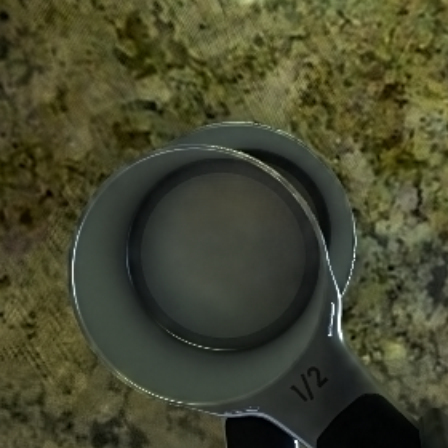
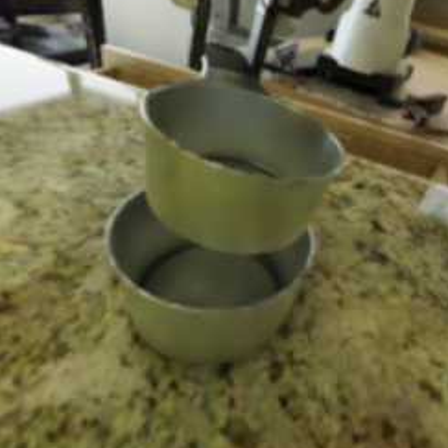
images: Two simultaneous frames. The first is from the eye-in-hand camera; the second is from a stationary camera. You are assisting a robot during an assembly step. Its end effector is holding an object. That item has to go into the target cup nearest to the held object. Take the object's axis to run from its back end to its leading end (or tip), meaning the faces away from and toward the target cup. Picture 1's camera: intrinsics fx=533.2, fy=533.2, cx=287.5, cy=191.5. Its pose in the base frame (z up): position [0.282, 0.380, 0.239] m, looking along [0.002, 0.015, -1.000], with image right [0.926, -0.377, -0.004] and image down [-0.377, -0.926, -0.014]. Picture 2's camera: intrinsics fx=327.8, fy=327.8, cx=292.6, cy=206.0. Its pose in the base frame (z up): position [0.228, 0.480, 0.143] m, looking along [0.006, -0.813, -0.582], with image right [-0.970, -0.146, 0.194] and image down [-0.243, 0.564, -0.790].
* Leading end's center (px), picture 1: (222, 255)
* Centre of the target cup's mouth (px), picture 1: (236, 240)
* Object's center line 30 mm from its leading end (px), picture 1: (199, 274)
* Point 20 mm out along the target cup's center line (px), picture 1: (229, 245)
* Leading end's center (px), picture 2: (232, 198)
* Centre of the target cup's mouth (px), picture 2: (218, 226)
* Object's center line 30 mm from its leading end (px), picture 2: (249, 133)
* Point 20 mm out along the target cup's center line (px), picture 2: (221, 189)
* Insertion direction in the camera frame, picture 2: [-0.19, 0.79, 0.58]
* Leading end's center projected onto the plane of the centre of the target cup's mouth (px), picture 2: (229, 225)
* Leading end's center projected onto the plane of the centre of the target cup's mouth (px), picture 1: (227, 251)

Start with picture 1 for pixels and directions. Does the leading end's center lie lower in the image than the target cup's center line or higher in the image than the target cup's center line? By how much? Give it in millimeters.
Lower, 3.8 mm

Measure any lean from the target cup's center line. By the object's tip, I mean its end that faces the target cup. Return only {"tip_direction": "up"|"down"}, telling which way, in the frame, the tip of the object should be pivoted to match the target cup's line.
{"tip_direction": "down"}

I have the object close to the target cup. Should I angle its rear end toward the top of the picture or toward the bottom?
Top

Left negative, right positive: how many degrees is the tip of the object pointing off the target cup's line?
5°

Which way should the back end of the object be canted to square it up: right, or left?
It should be canted right.

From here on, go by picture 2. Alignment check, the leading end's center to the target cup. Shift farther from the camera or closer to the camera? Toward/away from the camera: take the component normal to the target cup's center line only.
Closer
